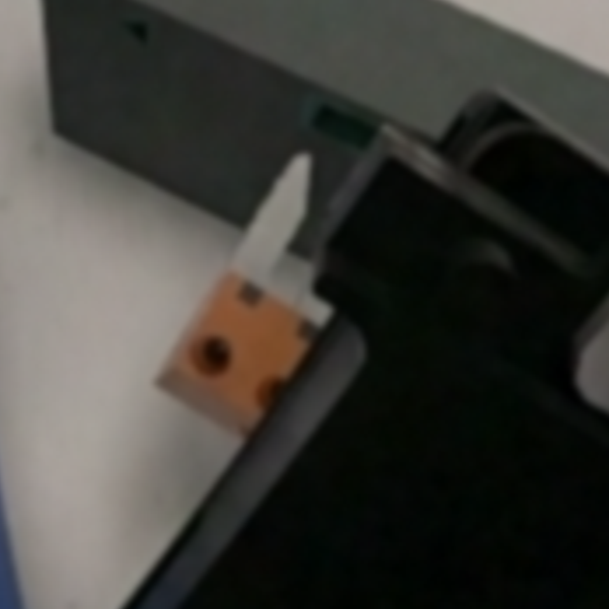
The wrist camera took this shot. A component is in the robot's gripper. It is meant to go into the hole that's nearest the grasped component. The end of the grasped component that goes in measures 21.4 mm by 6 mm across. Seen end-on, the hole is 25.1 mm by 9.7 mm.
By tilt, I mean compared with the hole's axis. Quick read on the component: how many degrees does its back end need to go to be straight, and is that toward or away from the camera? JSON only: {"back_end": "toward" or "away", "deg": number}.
{"back_end": "toward", "deg": 4.9}
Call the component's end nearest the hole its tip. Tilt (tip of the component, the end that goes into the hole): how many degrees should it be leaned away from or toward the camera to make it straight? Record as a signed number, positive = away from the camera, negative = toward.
4.9°
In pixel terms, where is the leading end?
(340, 184)
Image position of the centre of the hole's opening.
(367, 138)
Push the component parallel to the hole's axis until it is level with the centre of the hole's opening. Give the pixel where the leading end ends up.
(366, 140)
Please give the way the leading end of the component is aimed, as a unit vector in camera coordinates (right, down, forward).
[0.43, -0.72, 0.54]
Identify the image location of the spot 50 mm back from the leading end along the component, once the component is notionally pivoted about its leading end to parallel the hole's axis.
(219, 394)
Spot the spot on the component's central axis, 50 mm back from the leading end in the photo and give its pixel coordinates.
(217, 402)
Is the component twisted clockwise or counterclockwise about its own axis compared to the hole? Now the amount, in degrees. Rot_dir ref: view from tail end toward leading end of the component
clockwise, 16.2°
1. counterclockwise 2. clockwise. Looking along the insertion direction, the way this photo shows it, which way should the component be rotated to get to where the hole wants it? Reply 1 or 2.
1
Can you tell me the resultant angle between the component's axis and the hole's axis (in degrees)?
4.9°
